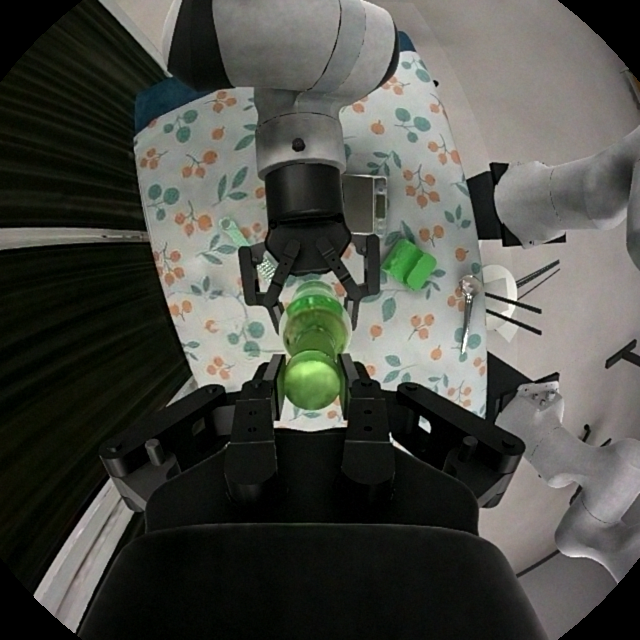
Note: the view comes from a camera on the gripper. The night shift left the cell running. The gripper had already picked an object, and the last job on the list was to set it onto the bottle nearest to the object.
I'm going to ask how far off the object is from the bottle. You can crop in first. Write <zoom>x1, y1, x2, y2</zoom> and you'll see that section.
<zoom>260, 310, 360, 410</zoom>
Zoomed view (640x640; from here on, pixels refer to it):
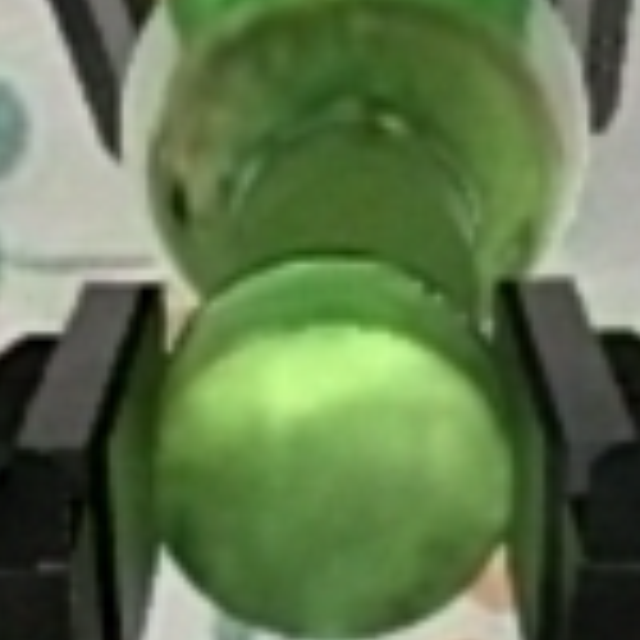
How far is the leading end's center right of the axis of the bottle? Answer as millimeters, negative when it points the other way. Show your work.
Leading end at [331, 406], bottle at [357, 291]
Gap along the axis ≈ 27.6 mm
Pushed straight on, it lands at [335, 293]
Its miss has a component of 22.5 px left
Scale that way ≈ 9.69 px/mm
Offset = 22.5 / 9.69 = 2.3 mm
Final answer: -2.3
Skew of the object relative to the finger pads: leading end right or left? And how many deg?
0°
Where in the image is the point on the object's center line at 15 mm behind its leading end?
[331, 484]
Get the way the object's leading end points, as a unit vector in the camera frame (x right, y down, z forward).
[-0.03, -0.24, 0.97]
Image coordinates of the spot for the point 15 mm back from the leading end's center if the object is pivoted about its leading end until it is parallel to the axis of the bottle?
[328, 484]
